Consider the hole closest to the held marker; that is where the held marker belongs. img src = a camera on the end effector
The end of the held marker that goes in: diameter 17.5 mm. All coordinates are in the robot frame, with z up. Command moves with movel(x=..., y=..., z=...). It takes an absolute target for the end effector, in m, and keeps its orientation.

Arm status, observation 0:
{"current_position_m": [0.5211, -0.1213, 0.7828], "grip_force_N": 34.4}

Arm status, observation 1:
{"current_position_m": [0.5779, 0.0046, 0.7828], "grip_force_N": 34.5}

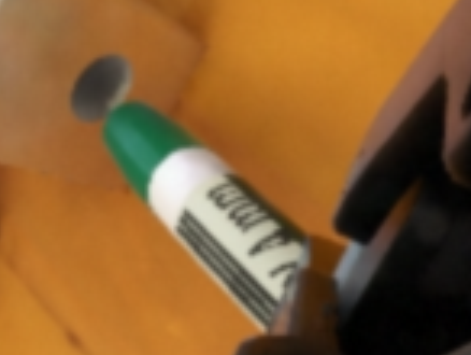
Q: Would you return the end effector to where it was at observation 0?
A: movel(x=0.5211, y=-0.1213, z=0.7828)
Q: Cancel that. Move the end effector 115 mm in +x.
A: movel(x=0.6929, y=0.0046, z=0.7828)
